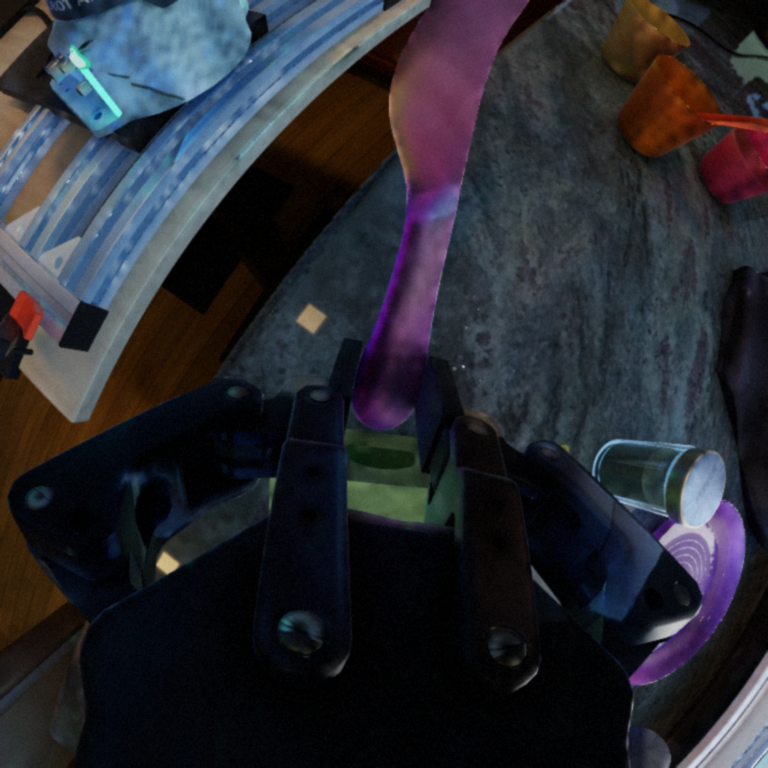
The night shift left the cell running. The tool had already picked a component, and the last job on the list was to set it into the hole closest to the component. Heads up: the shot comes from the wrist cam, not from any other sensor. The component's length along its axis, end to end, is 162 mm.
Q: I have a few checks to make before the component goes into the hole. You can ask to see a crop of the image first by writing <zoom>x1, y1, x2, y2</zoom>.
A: <zoom>170, 130, 560, 520</zoom>
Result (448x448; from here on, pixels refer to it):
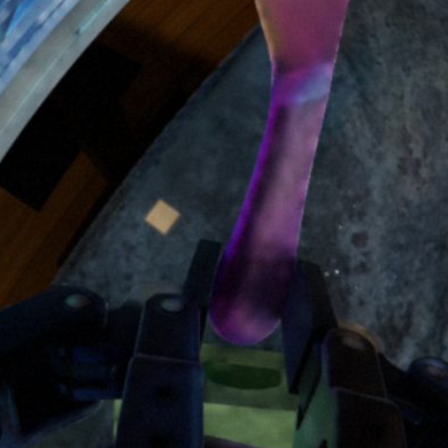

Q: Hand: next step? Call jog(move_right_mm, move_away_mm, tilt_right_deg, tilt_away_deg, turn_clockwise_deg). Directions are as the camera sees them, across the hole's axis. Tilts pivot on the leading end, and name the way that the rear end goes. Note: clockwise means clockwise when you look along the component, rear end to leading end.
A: jog(4.2, 1.6, 0, 10, 0)
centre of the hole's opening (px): (242, 376)
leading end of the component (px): (240, 337)
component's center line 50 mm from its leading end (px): (273, 202)
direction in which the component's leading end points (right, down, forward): [-0.18, 0.77, 0.62]
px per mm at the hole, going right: 2.8
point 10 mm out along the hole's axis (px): (248, 354)
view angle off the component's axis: 46°
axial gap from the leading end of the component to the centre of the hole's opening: 17.0 mm
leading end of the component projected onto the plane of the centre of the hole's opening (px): (230, 376)
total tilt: 10°
